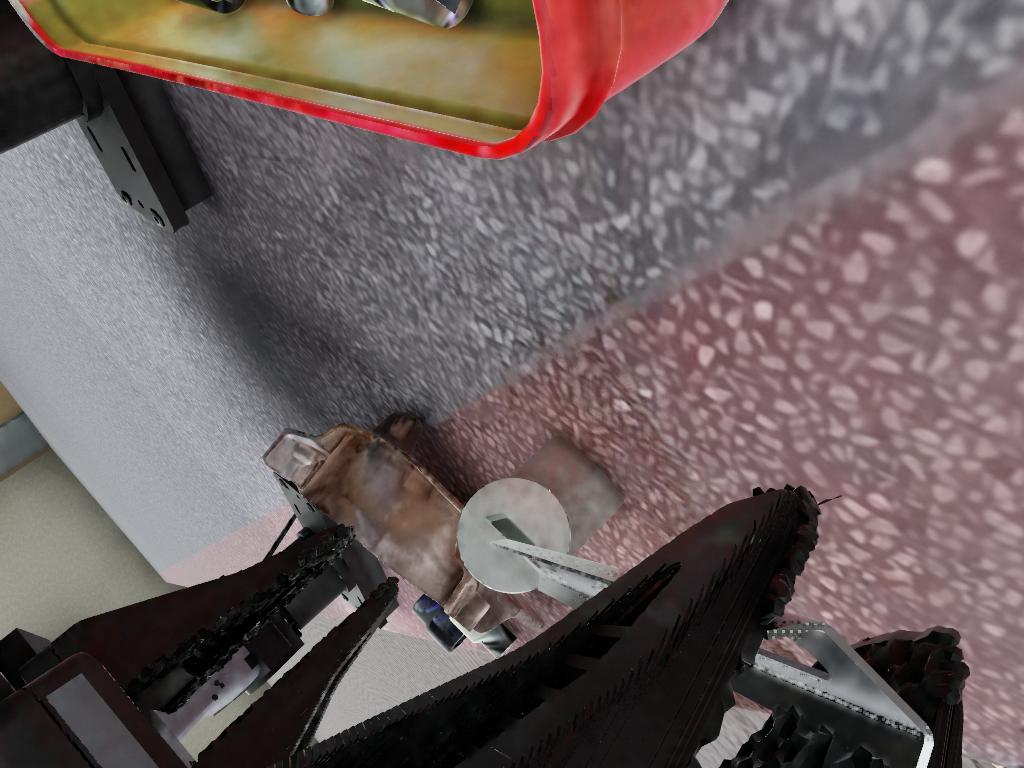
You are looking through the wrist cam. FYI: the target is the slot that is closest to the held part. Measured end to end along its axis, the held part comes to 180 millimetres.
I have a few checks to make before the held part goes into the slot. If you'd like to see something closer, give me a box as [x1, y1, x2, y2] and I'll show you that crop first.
[430, 460, 610, 640]
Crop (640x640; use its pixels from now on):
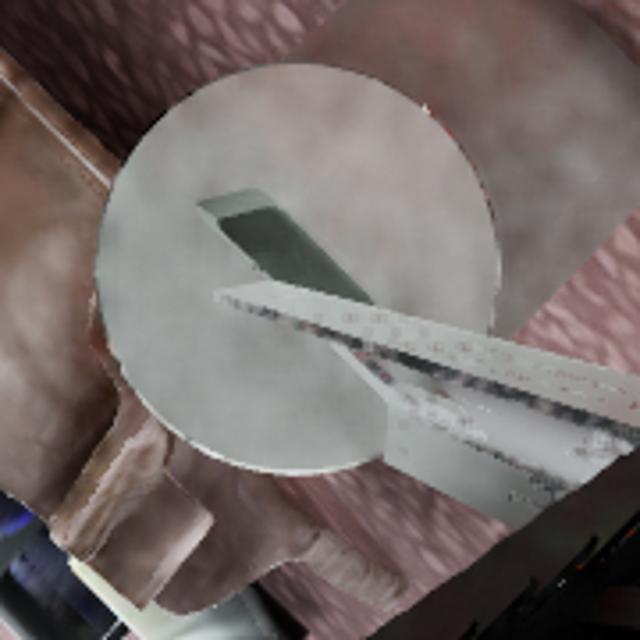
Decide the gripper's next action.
Tilt the held part's tail end 13 degrees to the left and 4 degrees toward the top of the picture, pivoting on its leading end. Shift the held part 3.4 mm to the left and 9.2 mm toward the top of the picture. Then push it straight in.
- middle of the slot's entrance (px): [296, 264]
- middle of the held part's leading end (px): [318, 359]
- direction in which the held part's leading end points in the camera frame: [-0.17, 0.14, 0.97]
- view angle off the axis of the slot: 4 degrees
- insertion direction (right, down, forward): [0.06, 0.22, 0.97]
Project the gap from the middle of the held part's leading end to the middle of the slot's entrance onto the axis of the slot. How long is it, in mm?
Can't tell exactly when looking along the axis: probably 9 to 38 mm. A side view would help.
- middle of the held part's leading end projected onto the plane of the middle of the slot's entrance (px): [331, 361]
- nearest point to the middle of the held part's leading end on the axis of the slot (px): [280, 251]
